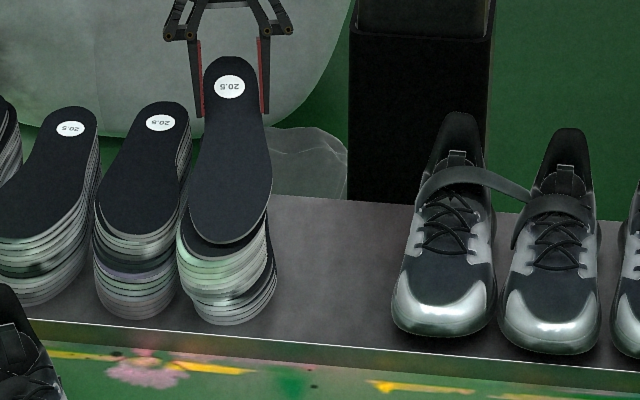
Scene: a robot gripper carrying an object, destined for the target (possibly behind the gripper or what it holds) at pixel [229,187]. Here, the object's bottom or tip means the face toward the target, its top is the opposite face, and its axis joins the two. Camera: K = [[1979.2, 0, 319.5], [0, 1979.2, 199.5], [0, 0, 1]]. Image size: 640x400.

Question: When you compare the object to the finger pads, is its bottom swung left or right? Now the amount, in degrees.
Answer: Hard to tell from this view: probably between 28° left and 20° right. A closer look or another angle would help.
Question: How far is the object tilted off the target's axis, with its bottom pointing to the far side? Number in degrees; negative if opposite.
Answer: 18
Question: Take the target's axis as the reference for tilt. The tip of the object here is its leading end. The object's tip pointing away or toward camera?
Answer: away
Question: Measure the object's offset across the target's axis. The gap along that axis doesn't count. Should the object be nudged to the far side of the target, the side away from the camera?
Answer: No
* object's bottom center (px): (235, 148)
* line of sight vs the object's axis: 40°
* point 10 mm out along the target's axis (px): (229, 178)
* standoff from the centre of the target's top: 39.7 mm
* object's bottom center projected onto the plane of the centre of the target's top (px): (236, 184)
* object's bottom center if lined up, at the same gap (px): (228, 151)
